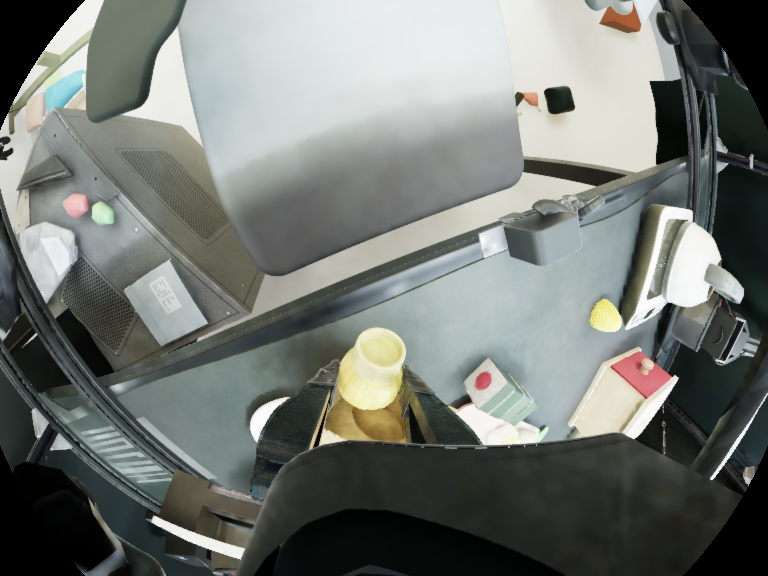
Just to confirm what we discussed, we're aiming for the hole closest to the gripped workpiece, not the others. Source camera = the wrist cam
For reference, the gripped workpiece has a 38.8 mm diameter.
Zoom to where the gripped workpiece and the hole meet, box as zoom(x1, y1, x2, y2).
zoom(300, 340, 490, 530)
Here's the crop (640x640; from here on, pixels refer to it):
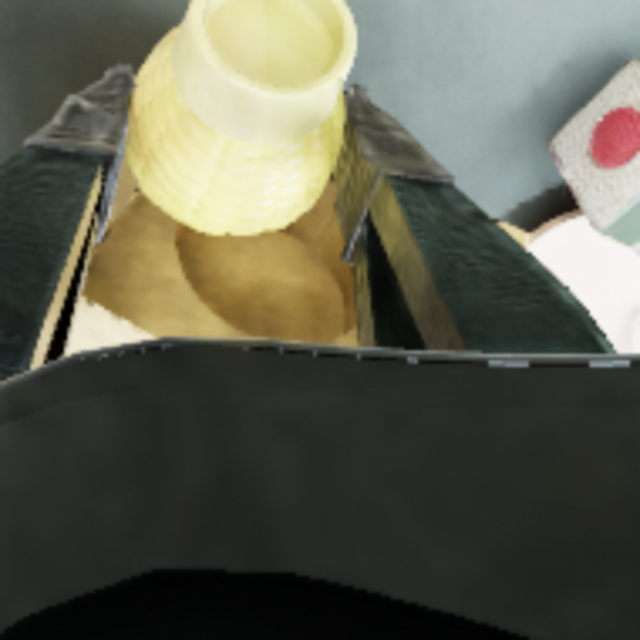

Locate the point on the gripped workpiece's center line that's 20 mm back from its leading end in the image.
[248, 87]

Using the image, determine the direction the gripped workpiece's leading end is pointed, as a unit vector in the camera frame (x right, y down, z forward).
[-0.23, 0.72, 0.66]

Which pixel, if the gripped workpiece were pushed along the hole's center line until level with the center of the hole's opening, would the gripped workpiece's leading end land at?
[212, 176]

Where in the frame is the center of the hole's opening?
[283, 248]

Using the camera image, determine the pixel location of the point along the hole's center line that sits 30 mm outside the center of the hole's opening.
[334, 157]

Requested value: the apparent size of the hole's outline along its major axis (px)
216

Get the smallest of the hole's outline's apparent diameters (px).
175

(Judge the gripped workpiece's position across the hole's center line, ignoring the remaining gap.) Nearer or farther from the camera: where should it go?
nearer

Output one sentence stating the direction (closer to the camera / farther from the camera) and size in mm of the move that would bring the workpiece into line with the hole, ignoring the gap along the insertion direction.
Move it 8 mm closer to the camera.

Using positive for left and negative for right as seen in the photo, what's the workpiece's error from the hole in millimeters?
+18 mm

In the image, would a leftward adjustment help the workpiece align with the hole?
No

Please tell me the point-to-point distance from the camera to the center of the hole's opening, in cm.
18.2 cm

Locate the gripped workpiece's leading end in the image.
[226, 143]

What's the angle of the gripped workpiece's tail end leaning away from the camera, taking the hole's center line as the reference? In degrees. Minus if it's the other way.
-9

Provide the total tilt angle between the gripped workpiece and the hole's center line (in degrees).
9
